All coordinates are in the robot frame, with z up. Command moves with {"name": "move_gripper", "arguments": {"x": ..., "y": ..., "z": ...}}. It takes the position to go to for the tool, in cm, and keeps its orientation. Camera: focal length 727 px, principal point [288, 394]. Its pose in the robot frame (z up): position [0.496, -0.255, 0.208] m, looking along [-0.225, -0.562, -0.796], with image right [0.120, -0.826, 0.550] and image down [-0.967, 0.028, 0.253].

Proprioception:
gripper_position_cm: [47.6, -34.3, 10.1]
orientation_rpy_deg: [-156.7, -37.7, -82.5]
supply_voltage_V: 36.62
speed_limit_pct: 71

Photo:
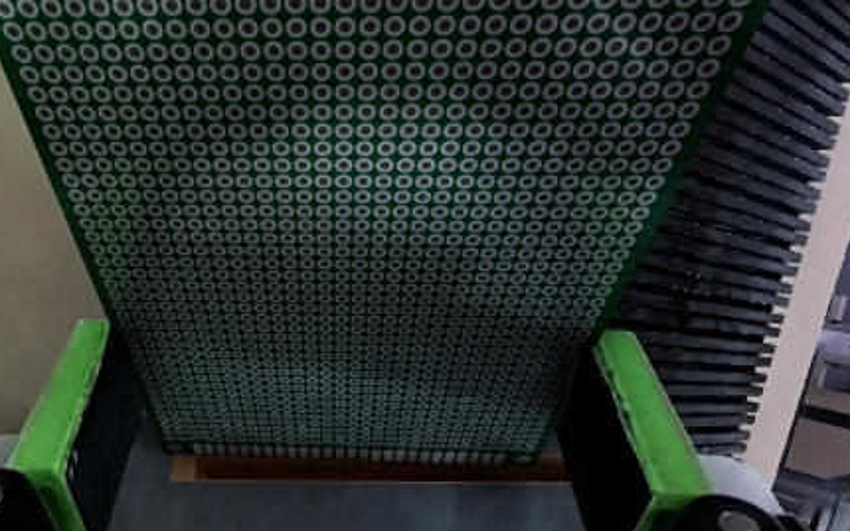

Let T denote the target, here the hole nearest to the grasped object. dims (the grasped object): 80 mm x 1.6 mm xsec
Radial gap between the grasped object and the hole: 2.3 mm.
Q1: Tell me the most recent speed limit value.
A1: 71%
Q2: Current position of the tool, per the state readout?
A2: [47.6, -34.3, 10.1]
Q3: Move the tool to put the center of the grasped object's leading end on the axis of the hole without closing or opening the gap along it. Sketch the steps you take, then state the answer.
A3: Now at [47.6, -34.3, 10.1]
Move by [0.0, -0.7, 0.7]
x: 47.6 + 0.0 = 47.6
y: -34.3 - 0.7 = -35.0
z: 10.1 + 0.7 = 10.8
=> {"name": "move_gripper", "arguments": {"x": 47.6, "y": -35.0, "z": 10.8}}
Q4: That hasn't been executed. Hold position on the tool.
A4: {"name": "move_gripper", "arguments": {"x": 47.6, "y": -34.3, "z": 10.1}}
